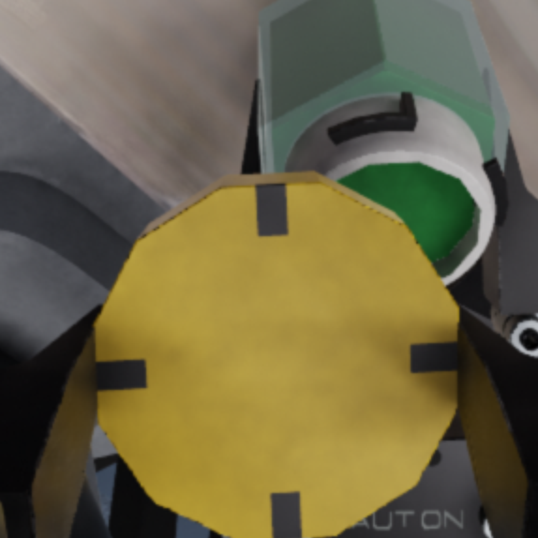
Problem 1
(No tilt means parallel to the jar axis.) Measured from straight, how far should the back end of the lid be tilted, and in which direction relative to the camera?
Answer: 33°, away from the camera
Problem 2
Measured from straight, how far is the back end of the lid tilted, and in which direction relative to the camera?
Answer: 33°, toward the camera
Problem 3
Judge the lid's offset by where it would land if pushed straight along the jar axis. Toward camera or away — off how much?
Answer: 7 mm toward the camera.
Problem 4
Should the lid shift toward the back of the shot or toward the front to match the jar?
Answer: Toward the back
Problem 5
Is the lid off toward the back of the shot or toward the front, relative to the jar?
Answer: Toward the front
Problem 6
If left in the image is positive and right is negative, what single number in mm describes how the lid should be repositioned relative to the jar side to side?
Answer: -24 mm
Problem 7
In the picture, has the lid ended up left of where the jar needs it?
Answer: Yes
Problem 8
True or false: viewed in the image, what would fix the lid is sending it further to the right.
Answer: True
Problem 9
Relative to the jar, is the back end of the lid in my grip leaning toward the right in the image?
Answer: Yes
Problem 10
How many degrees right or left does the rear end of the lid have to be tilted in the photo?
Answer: 3° left.
